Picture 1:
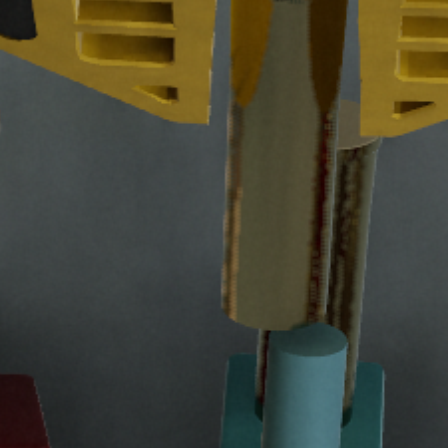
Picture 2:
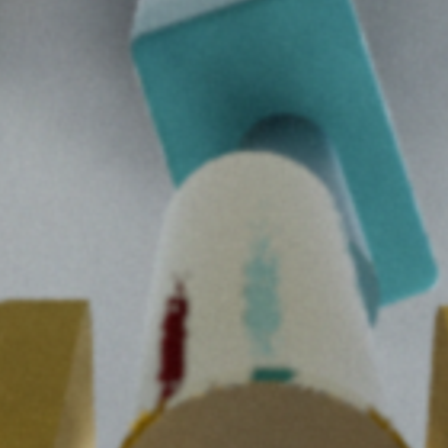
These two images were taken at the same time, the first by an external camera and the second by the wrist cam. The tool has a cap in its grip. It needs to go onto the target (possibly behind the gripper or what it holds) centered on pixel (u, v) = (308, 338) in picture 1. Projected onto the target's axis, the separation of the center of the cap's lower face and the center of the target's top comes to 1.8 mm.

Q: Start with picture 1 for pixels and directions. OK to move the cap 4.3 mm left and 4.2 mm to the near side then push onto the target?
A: No. That move goes the wrong way. Move the cap 4.3 mm right and 4.2 mm to the near side. Then push it straight on.
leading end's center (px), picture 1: [274, 306]
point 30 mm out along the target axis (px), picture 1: [325, 108]
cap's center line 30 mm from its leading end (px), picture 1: [285, 76]
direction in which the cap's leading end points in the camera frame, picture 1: [-0.07, 0.89, 0.46]
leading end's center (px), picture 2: [252, 242]
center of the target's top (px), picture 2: [313, 298]
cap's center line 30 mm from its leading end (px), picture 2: [259, 417]
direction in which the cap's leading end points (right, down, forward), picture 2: [0.01, -0.04, 1.00]
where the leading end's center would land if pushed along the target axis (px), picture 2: [252, 235]
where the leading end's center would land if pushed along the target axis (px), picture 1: [273, 320]
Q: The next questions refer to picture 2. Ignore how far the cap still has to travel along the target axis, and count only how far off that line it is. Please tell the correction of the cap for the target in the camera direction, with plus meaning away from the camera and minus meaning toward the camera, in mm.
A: +5.0 mm
